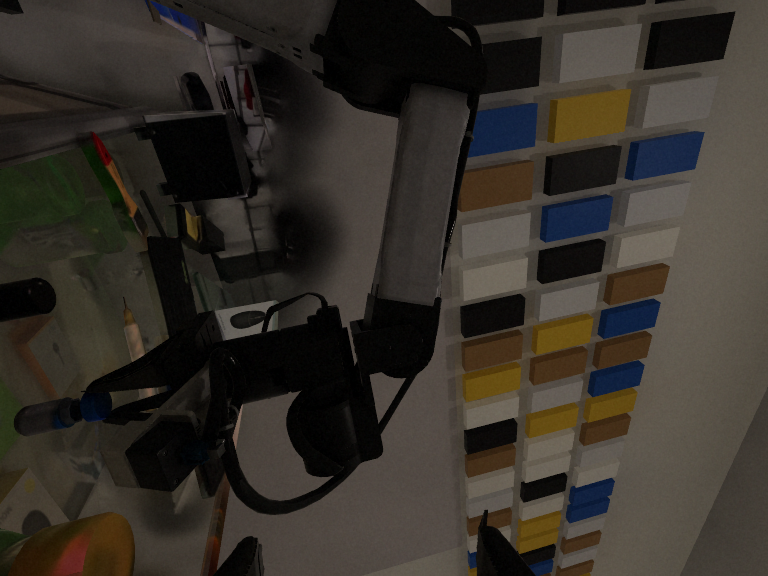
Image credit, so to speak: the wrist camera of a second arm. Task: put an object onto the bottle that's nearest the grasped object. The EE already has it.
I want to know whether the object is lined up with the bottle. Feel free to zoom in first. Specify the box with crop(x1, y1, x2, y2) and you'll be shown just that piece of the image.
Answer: crop(20, 350, 120, 450)
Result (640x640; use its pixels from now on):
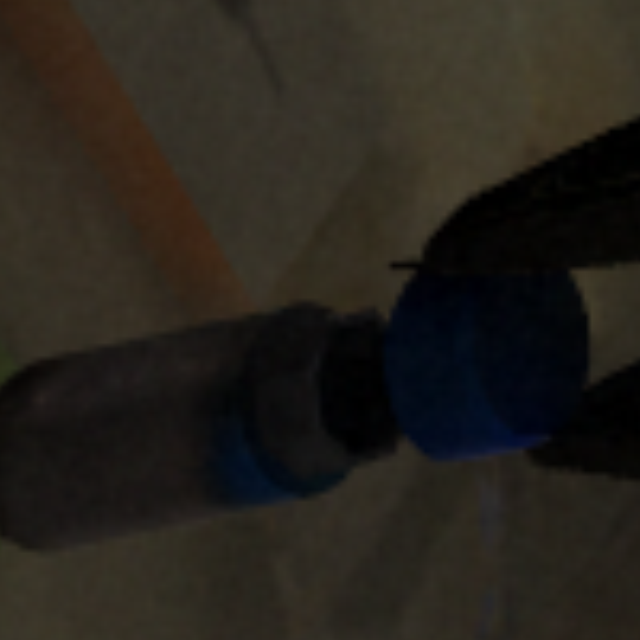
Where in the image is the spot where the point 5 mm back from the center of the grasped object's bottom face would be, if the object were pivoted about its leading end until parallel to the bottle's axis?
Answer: (494, 349)
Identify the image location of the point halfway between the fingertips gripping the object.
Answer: (500, 334)
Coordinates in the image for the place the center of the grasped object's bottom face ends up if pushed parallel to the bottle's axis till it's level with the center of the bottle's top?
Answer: (313, 389)
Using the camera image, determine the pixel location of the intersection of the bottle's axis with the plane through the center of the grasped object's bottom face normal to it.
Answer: (499, 357)
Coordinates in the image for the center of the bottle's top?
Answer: (363, 387)
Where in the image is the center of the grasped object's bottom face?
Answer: (453, 358)
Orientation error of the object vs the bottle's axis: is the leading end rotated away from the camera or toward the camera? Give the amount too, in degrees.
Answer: 0°
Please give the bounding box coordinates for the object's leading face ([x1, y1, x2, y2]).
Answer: [383, 256, 517, 462]
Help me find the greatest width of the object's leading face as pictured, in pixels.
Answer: 207 px
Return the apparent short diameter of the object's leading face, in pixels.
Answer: 133 px
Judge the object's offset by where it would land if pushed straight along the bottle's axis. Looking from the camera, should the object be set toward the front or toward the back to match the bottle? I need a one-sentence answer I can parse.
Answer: It should be set toward the back.
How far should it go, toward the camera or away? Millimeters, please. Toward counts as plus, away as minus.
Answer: -9 mm
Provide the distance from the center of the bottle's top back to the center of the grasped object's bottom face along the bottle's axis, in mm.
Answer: 17 mm
